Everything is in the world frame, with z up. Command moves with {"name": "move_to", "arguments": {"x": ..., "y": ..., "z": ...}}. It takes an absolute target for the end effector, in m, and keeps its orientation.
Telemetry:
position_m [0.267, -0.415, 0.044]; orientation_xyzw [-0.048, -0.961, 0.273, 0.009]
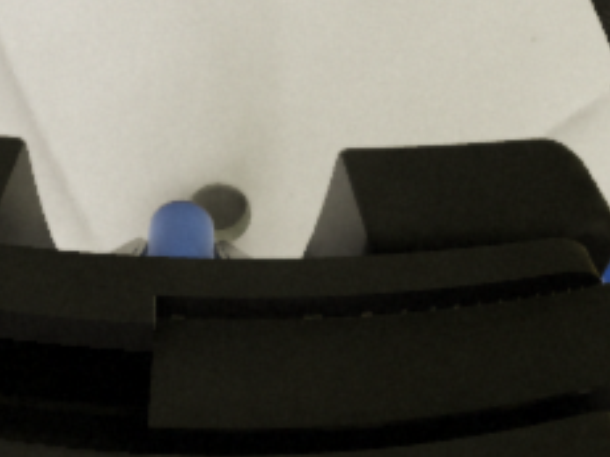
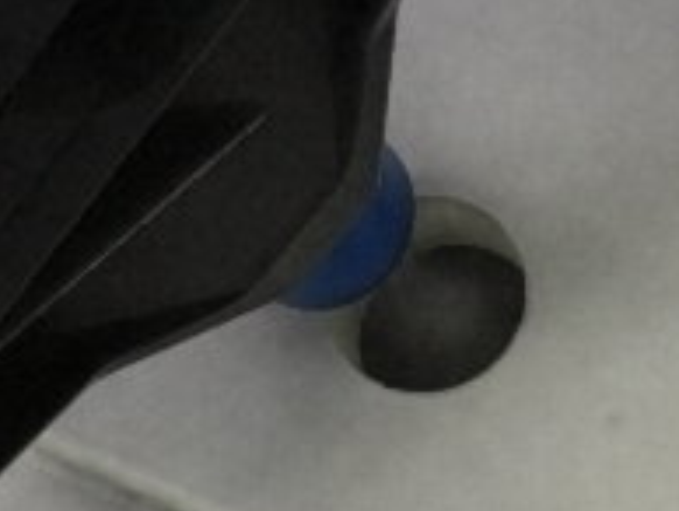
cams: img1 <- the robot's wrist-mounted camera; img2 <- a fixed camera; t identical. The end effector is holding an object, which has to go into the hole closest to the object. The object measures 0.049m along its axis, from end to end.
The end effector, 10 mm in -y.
{"name": "move_to", "arguments": {"x": 0.267, "y": -0.425, "z": 0.044}}

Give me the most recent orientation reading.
[-0.048, -0.961, 0.273, 0.009]
